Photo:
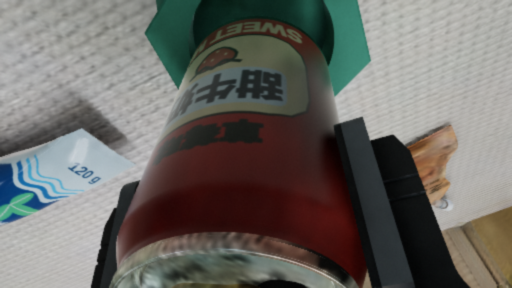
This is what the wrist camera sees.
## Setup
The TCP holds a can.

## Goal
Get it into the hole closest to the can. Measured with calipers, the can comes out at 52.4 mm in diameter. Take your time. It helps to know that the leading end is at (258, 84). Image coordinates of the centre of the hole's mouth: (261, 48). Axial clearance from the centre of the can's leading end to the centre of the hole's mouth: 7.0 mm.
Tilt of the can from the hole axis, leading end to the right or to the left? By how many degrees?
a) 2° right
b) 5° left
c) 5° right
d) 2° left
c

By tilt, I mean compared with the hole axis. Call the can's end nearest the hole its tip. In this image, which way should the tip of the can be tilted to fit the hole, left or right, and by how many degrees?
Left, 5 degrees

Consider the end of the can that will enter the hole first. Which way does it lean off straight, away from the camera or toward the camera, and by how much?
Toward the camera, 3°

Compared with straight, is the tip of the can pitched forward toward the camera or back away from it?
The tip is pitched forward toward the camera.

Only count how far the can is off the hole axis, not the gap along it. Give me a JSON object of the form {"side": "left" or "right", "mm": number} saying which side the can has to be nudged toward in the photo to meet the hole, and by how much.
{"side": "right", "mm": 2.5}

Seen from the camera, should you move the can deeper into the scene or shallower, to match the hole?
Shallower

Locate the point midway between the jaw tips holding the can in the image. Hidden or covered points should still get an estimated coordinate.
(247, 180)

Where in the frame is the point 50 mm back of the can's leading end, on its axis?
(249, 179)

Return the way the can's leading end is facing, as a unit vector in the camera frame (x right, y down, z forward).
[0.06, -0.64, 0.76]

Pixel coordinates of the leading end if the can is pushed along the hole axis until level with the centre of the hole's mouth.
(258, 76)

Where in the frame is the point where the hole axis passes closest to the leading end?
(262, 55)

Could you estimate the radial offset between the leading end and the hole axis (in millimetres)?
11.4 mm
